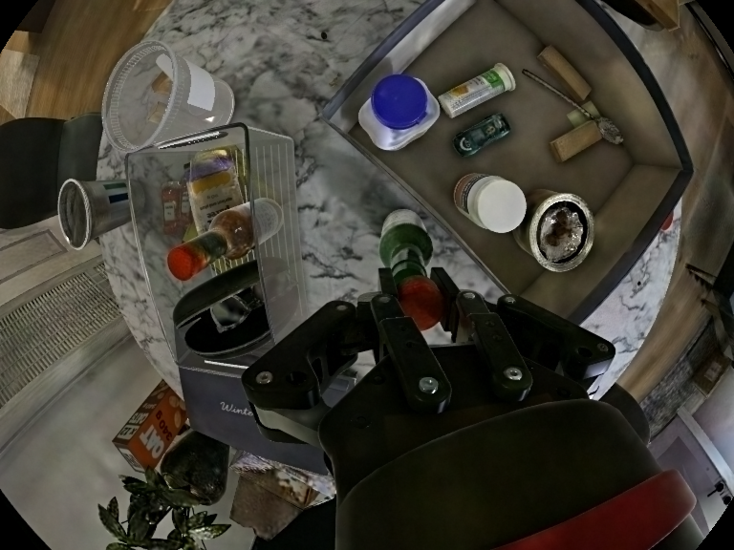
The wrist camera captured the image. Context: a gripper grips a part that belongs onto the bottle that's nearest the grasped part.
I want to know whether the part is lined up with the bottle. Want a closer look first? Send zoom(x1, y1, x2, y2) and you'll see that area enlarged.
zoom(360, 260, 460, 360)
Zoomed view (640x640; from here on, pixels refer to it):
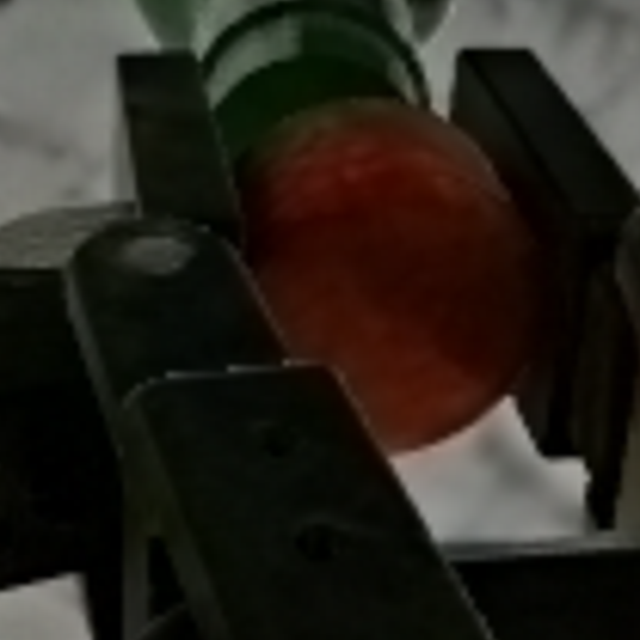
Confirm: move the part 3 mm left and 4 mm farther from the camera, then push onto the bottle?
No. Swing the part's rear end 8° left and 3° closer to the camera, pivoting on its leading end. Then make that move, and slide it straight on.
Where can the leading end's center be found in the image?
(353, 237)
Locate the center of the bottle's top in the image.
(313, 163)
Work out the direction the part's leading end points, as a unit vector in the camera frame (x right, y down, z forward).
[-0.05, -0.39, 0.92]
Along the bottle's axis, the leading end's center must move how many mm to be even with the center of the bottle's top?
28 mm
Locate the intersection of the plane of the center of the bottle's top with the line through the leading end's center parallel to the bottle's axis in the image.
(338, 118)
